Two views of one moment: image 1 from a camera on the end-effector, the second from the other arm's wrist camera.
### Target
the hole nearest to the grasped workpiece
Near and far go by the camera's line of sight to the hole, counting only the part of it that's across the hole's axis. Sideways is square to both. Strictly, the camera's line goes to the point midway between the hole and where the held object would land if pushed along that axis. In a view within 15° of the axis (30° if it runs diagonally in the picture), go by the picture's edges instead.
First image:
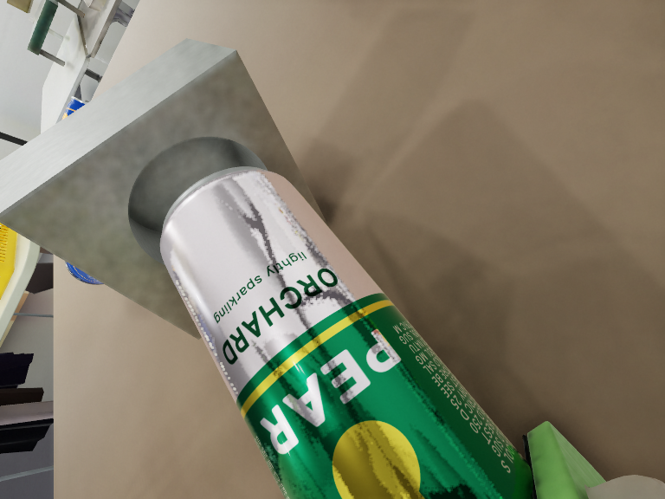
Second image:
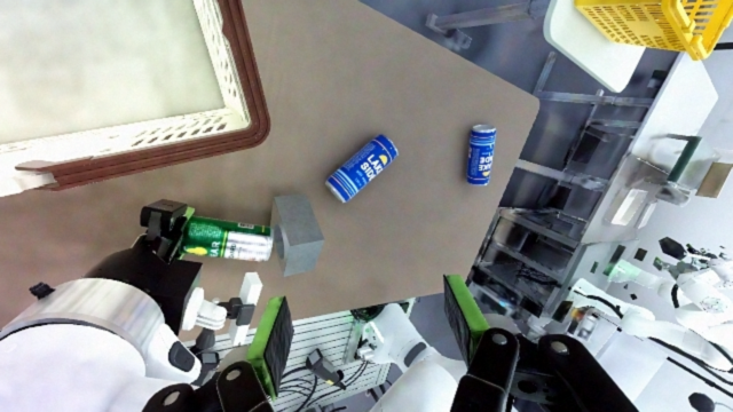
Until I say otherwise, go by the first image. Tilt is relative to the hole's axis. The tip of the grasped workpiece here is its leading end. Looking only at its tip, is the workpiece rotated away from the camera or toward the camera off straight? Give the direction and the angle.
Toward the camera, 17°

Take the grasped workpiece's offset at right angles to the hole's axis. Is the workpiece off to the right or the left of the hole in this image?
The right

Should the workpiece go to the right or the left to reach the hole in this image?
The left

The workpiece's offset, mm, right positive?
2.7 mm
